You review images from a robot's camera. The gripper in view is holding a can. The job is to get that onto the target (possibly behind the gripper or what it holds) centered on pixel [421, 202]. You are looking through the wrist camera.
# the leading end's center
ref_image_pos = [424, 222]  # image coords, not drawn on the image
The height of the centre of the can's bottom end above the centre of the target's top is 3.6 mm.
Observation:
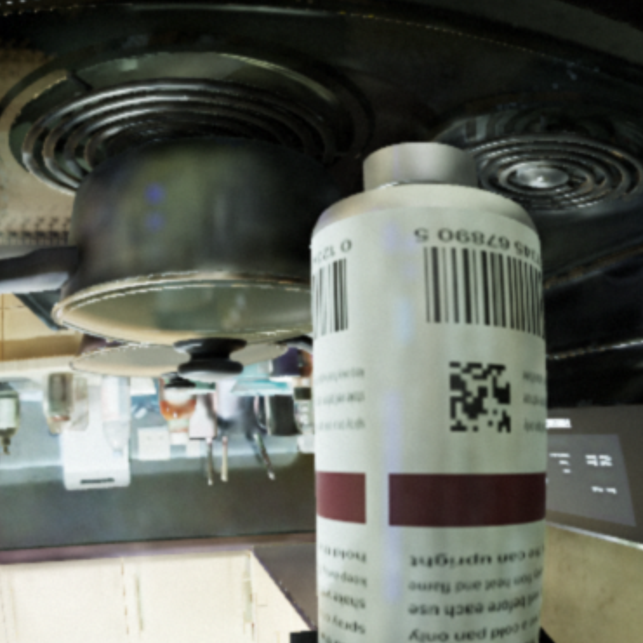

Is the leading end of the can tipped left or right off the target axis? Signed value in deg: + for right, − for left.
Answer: 0
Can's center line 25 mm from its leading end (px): [428, 323]
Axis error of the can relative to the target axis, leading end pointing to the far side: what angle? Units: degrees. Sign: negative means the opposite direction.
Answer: 0
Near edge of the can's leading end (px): [421, 181]
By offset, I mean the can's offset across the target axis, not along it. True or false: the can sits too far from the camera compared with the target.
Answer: True
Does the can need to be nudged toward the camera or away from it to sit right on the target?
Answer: Toward it
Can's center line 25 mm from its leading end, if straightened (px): [428, 323]
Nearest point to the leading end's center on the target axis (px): [422, 216]
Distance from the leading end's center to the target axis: 4.5 mm
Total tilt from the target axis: 0°
